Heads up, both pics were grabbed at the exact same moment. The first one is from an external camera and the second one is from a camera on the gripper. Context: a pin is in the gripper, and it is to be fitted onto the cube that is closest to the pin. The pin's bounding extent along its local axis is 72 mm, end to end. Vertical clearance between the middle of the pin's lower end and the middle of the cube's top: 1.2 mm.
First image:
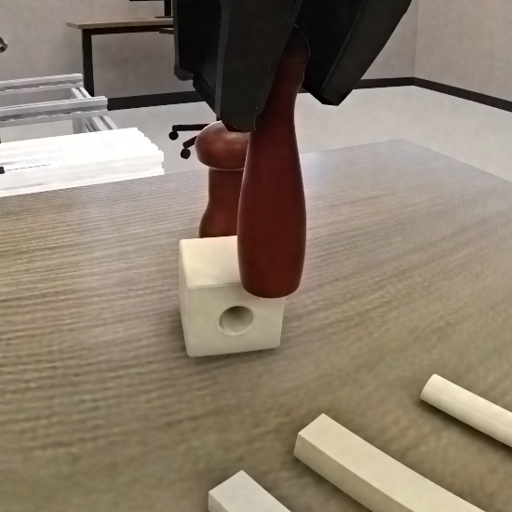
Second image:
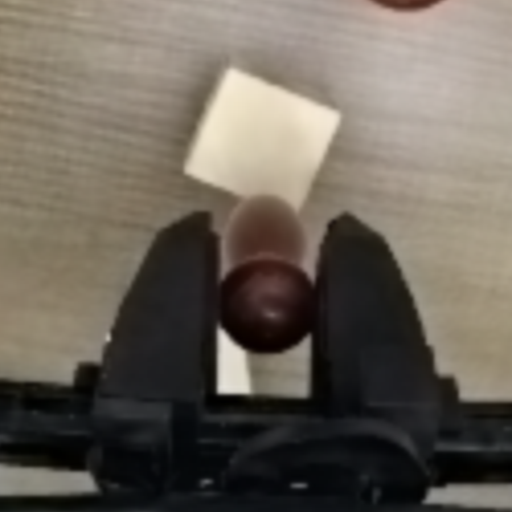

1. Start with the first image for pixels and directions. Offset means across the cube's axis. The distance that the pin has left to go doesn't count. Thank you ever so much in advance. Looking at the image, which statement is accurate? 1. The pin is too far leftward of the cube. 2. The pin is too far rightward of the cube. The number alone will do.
2
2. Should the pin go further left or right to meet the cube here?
left
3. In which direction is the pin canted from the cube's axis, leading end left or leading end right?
right
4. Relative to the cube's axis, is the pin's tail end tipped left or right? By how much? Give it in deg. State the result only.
left, 2°
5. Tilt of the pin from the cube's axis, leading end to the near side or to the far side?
near side
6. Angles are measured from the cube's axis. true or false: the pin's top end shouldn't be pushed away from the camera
true
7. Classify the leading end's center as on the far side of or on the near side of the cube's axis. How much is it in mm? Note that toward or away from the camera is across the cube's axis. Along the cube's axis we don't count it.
near side, 15.8 mm
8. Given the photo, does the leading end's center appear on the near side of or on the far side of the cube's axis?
near side
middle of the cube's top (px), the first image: (229, 256)
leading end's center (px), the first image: (270, 283)
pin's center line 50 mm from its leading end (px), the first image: (272, 107)
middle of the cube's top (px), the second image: (262, 143)
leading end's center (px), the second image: (264, 226)
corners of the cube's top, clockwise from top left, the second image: (227, 65), (343, 113), (296, 220), (182, 174)
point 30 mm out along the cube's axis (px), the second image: (264, 170)
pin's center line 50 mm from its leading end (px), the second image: (266, 283)
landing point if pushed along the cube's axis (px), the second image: (264, 225)
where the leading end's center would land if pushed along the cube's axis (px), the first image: (270, 286)
